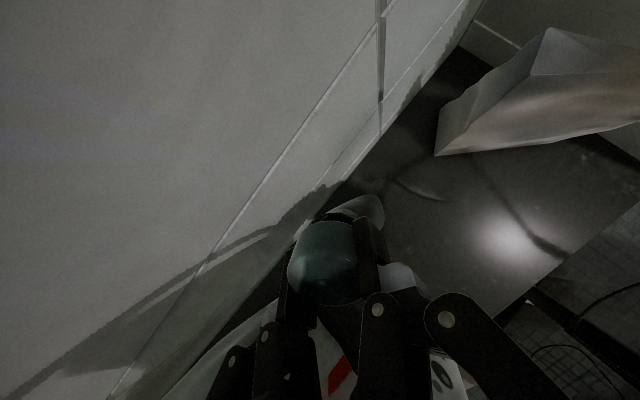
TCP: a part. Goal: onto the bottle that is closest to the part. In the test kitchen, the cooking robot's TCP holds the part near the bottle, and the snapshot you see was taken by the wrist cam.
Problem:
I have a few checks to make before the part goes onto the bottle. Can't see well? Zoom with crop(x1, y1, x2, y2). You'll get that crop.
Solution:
crop(270, 190, 390, 310)
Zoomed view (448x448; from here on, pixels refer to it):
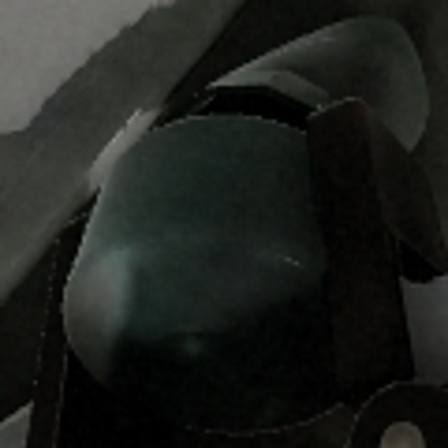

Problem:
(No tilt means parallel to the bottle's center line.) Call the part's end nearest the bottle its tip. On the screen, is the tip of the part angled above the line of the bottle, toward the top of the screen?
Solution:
Yes

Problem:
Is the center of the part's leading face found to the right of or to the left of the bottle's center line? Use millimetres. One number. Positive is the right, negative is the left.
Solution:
-0.2
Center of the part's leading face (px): (230, 210)
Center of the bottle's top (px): (245, 191)
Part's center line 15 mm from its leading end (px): (215, 293)
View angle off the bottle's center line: 19°
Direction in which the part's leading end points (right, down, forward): [0.17, -0.52, 0.84]
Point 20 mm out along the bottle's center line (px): (215, 231)
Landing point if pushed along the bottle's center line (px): (244, 192)
